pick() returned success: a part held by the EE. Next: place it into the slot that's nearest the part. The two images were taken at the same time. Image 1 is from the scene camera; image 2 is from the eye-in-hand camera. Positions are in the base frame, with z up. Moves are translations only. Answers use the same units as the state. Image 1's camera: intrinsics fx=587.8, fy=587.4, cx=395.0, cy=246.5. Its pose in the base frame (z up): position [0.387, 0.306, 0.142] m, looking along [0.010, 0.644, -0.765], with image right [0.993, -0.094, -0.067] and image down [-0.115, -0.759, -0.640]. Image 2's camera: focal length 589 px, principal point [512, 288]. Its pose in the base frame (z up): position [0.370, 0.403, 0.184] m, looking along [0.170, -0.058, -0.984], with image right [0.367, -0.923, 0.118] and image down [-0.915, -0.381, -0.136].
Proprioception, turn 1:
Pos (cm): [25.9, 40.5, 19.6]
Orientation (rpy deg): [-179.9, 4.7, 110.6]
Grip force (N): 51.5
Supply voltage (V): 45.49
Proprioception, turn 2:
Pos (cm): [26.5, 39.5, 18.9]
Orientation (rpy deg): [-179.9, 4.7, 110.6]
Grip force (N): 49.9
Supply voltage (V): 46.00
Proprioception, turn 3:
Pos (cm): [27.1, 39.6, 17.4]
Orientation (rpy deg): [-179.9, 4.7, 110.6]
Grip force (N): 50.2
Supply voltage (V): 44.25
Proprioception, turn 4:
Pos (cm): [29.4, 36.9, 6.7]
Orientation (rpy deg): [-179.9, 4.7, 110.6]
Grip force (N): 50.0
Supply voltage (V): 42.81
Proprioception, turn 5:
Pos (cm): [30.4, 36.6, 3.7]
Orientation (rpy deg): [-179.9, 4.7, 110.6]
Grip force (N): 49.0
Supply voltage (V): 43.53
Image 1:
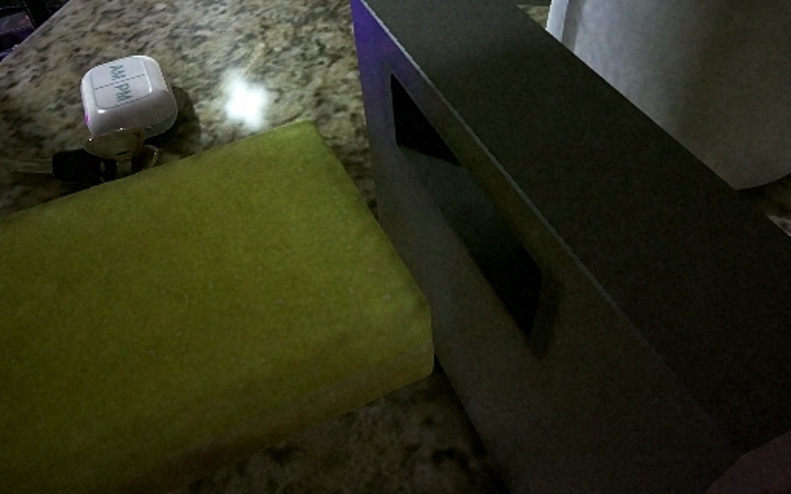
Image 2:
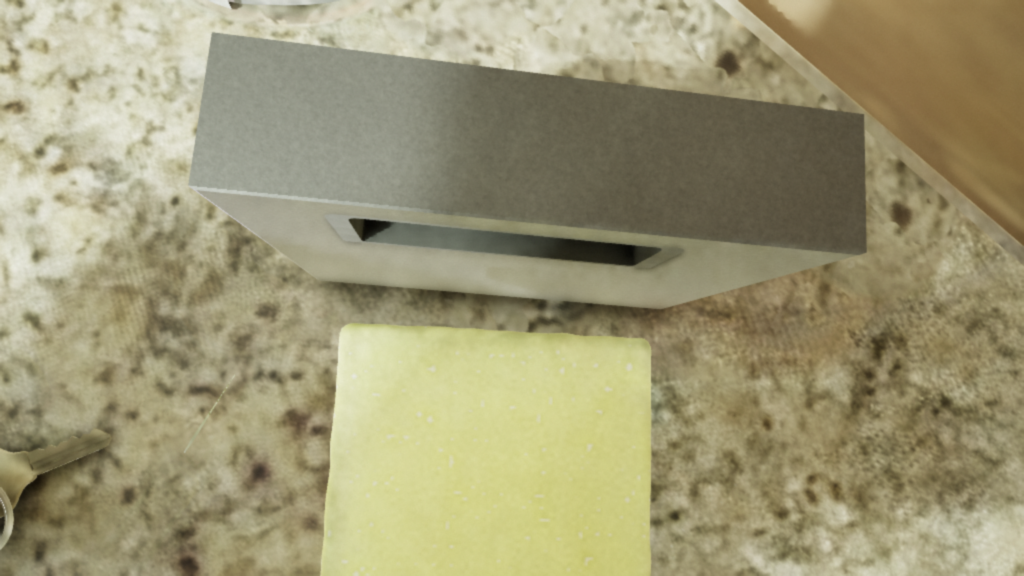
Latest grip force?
49.0 N

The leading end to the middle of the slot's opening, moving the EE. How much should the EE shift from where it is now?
[2.0, 0.6, 0.2]
